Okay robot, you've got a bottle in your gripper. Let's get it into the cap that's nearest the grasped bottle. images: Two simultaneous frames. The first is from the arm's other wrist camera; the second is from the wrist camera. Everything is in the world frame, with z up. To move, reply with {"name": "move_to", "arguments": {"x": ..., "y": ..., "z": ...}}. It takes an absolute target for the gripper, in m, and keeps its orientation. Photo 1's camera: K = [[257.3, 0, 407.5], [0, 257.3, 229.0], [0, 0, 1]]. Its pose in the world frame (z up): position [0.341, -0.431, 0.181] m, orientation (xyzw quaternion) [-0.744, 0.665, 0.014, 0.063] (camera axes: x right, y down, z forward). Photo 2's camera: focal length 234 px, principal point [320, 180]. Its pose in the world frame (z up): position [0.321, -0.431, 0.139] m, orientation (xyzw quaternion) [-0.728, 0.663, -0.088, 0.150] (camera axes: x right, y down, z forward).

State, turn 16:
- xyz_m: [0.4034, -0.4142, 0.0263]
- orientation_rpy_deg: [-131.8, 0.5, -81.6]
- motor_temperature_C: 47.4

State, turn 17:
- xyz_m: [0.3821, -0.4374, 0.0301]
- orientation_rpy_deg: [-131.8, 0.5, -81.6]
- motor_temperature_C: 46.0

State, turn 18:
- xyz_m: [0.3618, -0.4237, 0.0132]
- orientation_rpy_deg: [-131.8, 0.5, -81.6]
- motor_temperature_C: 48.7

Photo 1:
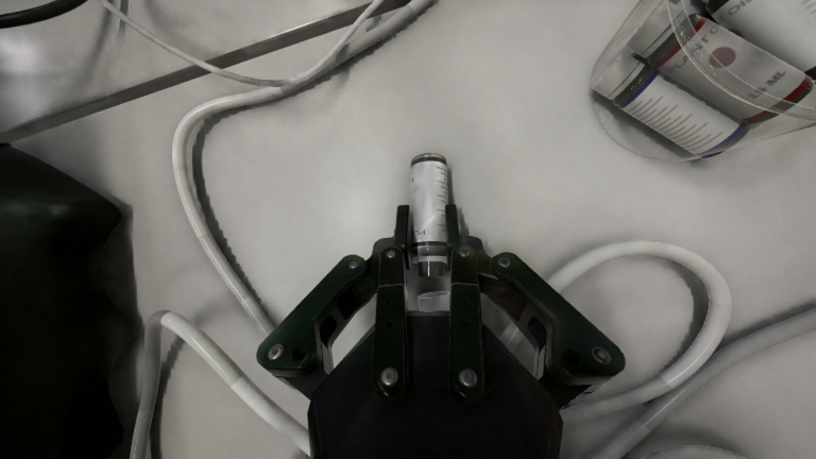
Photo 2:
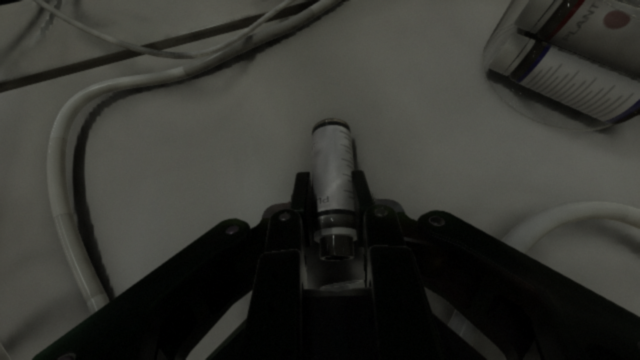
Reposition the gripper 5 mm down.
{"name": "move_to", "arguments": {"x": 0.3618, "y": -0.4237, "z": 0.0082}}

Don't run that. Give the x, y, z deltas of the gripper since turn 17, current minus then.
[-0.0203, 0.0137, -0.0169]

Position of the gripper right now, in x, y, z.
[0.3618, -0.4237, 0.0132]
